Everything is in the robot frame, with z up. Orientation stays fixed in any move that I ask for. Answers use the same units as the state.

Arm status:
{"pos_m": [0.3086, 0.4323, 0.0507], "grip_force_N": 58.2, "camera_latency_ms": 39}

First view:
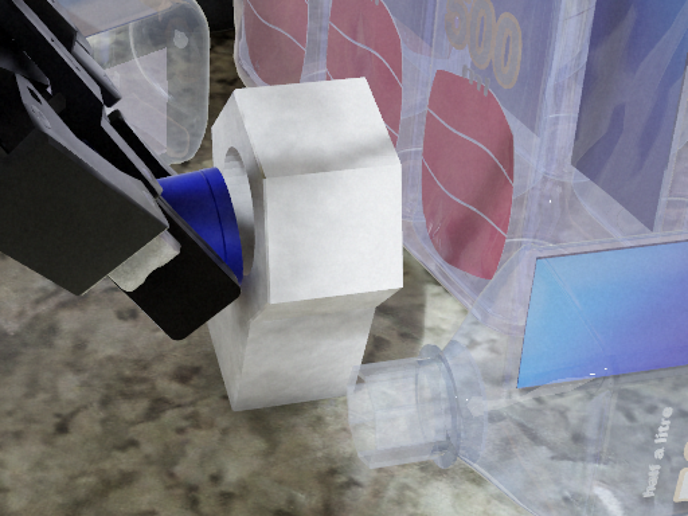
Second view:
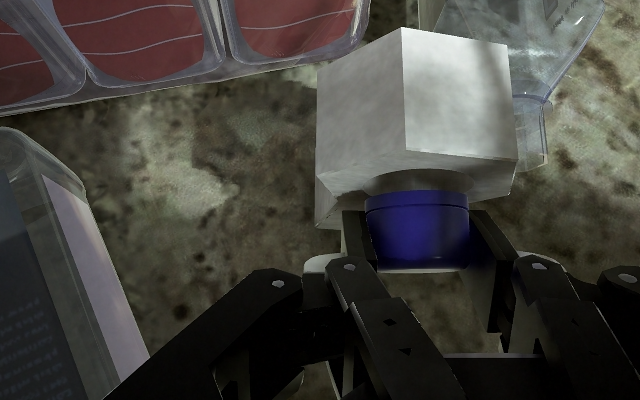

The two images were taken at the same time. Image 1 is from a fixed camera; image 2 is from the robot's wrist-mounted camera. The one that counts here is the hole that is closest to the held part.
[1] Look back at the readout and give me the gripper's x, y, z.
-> [0.3086, 0.4323, 0.0507]
